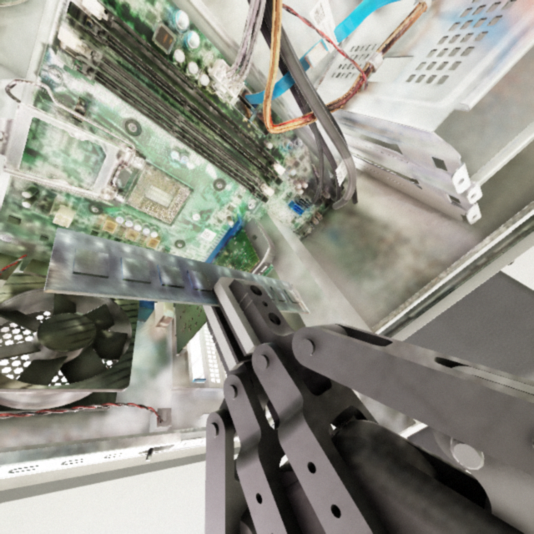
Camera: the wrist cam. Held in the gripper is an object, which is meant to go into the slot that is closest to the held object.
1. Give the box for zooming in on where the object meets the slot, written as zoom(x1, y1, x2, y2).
zoom(170, 190, 380, 400)
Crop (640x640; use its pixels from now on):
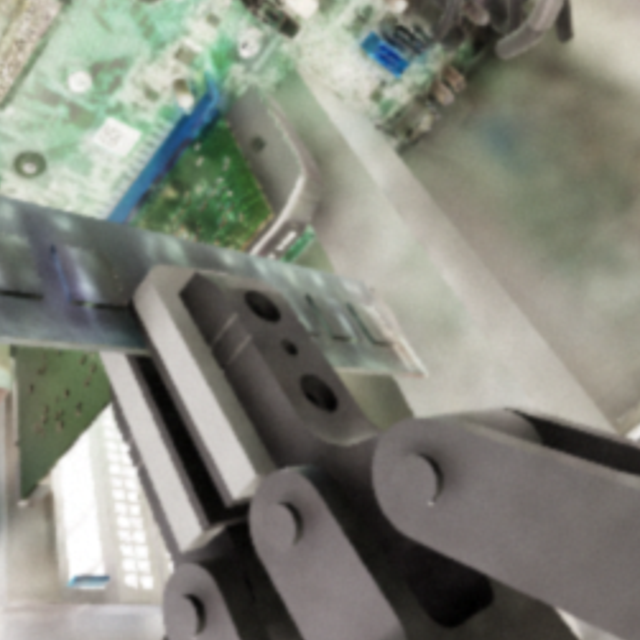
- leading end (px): (392, 327)
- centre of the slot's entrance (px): (391, 327)
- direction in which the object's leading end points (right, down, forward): [0.68, 0.19, 0.71]
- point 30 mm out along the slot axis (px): (306, 292)
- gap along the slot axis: 0.0050 m
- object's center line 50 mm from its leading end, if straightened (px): (230, 260)
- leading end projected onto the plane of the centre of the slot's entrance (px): (405, 332)
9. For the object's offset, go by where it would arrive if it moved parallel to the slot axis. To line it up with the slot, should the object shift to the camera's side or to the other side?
the other side
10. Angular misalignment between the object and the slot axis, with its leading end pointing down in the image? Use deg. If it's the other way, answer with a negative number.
-8
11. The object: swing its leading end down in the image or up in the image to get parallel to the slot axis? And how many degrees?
down, 8 degrees
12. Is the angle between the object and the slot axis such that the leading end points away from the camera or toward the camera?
away
